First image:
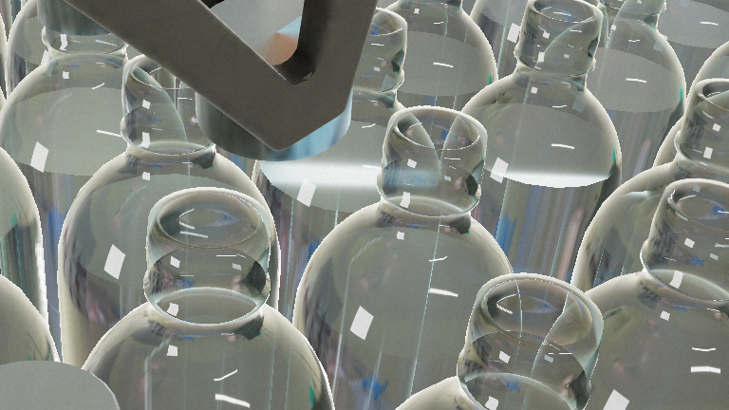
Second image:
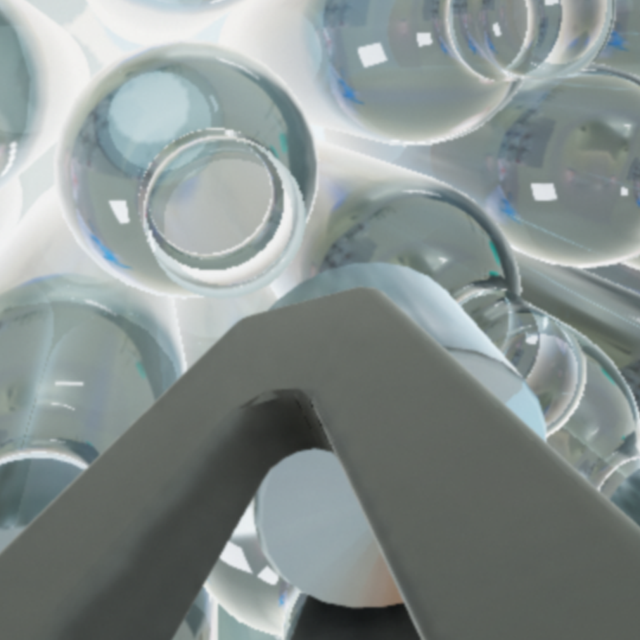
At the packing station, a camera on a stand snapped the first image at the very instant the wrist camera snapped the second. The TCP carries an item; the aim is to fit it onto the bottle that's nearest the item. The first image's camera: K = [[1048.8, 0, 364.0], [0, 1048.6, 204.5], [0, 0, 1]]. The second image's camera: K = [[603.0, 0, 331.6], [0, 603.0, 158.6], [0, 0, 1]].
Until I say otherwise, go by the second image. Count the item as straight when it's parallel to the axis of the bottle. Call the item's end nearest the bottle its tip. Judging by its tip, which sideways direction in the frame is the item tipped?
Right
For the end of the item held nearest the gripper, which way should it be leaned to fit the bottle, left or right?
right
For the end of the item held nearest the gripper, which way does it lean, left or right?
left
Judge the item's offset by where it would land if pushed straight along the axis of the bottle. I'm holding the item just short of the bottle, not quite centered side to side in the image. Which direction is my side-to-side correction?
Leftward.
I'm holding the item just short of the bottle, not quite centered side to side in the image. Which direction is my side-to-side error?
Rightward.
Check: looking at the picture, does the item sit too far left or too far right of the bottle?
Too far right
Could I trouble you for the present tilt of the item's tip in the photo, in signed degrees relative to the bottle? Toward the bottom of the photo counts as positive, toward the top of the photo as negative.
-8.5°
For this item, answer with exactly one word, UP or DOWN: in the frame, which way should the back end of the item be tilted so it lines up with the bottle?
UP
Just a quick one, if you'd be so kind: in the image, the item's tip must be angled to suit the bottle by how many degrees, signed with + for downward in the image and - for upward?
+8.5°
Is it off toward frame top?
No
